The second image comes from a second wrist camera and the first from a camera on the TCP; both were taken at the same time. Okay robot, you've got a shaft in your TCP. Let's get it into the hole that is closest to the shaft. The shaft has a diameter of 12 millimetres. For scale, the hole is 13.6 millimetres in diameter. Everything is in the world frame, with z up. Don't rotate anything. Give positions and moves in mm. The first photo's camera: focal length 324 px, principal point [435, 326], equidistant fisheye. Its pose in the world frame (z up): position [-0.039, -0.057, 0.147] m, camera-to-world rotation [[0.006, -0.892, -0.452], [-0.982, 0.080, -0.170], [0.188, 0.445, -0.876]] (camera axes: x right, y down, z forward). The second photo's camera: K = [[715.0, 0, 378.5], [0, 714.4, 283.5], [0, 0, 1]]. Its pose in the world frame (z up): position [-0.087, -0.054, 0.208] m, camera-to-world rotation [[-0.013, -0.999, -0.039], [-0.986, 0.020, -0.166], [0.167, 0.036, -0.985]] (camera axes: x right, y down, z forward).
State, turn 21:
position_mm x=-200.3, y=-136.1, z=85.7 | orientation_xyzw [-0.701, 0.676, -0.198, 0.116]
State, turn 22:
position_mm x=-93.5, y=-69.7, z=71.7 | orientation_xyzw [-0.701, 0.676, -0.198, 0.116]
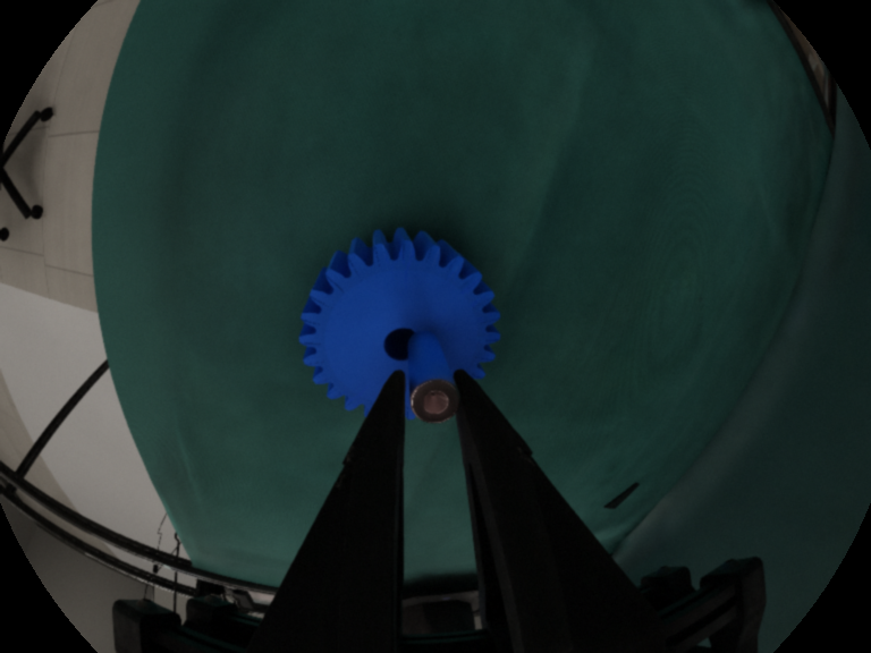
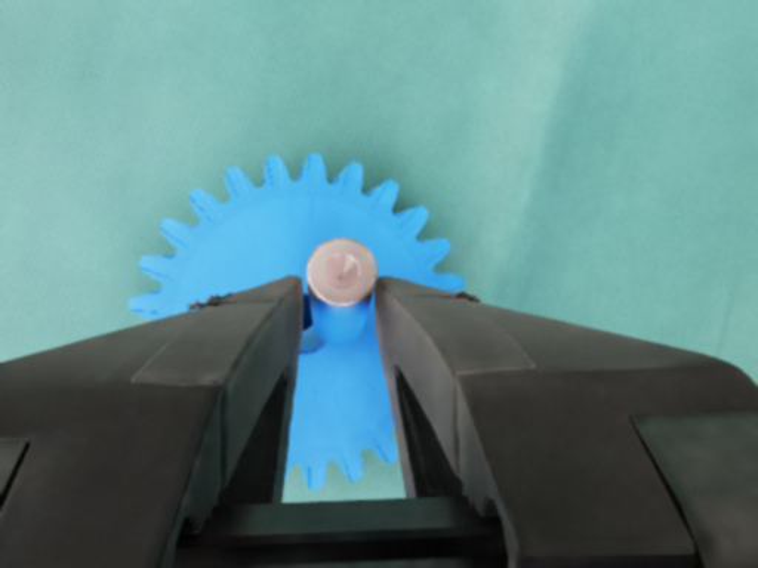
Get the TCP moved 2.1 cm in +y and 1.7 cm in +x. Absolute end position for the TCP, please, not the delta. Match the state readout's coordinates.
x=-76.5, y=-48.7, z=71.7

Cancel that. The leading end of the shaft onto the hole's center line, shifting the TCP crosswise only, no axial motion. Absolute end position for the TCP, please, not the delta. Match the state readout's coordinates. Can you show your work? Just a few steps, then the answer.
Now at x=-93.5, y=-69.7, z=71.7
Move by x=-0.8, y=7.6, z=0.0
x: -93.5 - 0.8 = -94.3
y: -69.7 + 7.6 = -62.1
z: 71.7 + 0.0 = 71.7
Answer: x=-94.3, y=-62.1, z=71.7
